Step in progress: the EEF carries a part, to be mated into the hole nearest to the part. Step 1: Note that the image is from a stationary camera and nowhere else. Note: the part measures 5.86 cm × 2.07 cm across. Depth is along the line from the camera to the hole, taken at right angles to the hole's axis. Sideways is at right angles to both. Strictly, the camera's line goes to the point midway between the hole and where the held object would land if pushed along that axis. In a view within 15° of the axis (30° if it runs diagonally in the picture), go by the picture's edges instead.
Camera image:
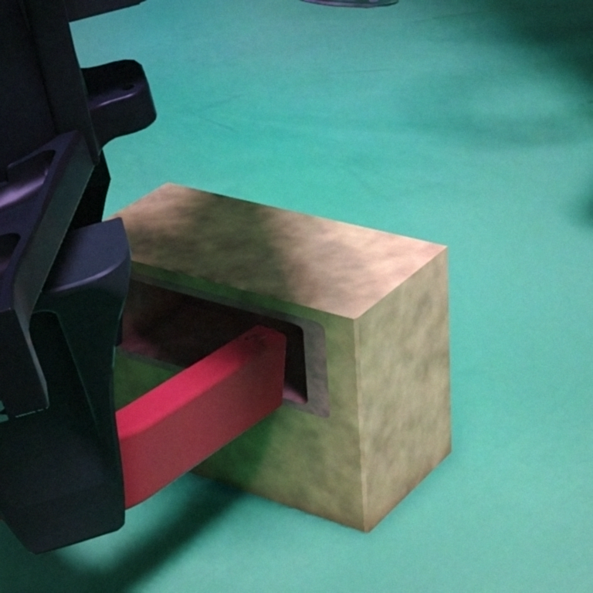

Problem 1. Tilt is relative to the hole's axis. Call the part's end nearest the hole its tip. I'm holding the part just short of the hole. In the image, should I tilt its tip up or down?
Up
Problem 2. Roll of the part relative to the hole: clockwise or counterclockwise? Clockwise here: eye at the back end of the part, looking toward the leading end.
Clockwise
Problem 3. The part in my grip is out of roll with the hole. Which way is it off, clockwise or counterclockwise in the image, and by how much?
Clockwise, by 5°.
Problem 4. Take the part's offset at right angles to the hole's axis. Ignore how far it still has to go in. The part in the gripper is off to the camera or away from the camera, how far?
Away from the camera, 0.8 mm.
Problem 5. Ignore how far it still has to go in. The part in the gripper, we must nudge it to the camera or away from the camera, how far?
To the camera, 0.8 mm.
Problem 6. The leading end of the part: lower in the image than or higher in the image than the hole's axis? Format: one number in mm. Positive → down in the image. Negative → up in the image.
-3.4
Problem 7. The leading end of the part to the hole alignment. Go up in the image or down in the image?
Down
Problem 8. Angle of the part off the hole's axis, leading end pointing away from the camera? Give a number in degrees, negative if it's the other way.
3
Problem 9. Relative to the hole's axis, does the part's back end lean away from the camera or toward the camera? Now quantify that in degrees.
Toward, 3°
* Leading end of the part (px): (188, 333)
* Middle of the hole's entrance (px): (206, 337)
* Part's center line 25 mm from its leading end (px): (124, 372)
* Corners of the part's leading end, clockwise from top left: (98, 263), (287, 334), (282, 407), (97, 333)
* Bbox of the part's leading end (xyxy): [97, 263, 287, 407]
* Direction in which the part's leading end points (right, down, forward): [0.56, -0.34, 0.76]
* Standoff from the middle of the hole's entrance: 3.5 mm
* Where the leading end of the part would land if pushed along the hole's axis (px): (196, 327)
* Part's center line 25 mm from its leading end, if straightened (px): (124, 379)
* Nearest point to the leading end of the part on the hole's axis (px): (197, 343)
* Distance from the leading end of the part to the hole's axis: 3.4 mm
